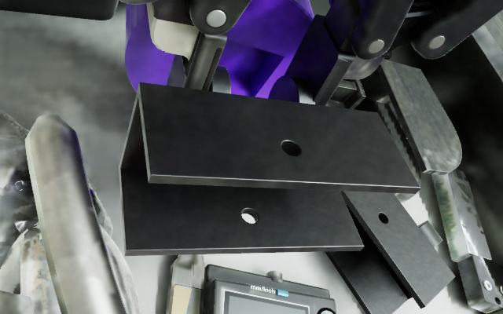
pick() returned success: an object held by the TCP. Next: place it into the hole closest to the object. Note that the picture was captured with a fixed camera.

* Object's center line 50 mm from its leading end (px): (279, 198)
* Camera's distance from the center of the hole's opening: 18.0 cm
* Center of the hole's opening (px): (225, 67)

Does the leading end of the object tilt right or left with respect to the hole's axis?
Left

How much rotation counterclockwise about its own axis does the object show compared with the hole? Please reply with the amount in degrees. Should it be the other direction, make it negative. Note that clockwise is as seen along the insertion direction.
+6

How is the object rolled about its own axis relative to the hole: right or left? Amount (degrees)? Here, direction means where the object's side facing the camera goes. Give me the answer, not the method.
Left, 6 degrees
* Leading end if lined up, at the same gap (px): (229, 97)
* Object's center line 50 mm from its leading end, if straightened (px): (262, 210)

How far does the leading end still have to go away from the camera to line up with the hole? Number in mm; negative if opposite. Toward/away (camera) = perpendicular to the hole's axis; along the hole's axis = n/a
+6.7
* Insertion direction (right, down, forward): [-0.13, -0.83, 0.54]

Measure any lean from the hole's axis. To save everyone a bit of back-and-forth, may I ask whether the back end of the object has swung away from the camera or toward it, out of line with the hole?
Toward

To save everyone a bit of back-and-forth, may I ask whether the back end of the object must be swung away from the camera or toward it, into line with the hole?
Away
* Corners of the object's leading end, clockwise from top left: (197, 62), (294, 77), (281, 101), (188, 89)
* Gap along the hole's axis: 15.2 mm
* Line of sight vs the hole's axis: 46 degrees
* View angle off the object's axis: 43 degrees
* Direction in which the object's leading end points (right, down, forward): [-0.22, -0.75, 0.62]
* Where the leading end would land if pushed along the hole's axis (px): (237, 52)
